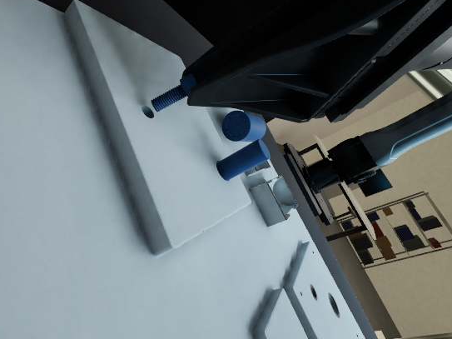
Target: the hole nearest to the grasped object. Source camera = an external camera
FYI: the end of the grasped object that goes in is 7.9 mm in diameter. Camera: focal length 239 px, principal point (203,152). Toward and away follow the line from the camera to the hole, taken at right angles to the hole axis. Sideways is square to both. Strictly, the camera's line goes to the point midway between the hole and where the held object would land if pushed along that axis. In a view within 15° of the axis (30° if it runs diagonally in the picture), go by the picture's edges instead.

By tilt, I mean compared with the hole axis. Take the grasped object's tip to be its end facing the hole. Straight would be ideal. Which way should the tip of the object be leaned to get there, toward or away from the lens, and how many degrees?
Away from the lens, 18°

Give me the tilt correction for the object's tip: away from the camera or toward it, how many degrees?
Away from the camera, 18°

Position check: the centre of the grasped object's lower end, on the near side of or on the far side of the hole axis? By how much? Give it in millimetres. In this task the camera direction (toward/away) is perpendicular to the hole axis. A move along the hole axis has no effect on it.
0.3 mm to the far side

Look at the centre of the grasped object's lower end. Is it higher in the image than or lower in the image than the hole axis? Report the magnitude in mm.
0.0 mm

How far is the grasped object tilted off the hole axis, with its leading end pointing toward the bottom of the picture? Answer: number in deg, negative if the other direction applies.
-11

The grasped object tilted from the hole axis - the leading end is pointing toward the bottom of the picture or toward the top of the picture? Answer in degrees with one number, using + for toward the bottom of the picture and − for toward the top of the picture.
-11

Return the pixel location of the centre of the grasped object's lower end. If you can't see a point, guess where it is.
(154,106)

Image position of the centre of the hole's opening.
(147,111)

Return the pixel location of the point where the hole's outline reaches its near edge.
(144,114)

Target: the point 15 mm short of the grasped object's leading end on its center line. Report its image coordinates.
(177,93)

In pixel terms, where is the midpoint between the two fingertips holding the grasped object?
(185,88)

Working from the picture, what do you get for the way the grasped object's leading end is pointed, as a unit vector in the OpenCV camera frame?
[-0.89, 0.45, 0.10]

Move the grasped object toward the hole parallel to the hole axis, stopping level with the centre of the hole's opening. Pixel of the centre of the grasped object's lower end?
(148,111)

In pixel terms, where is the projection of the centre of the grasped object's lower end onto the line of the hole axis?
(154,106)

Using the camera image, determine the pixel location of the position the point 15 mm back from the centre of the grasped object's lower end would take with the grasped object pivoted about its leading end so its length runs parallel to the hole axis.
(172,91)
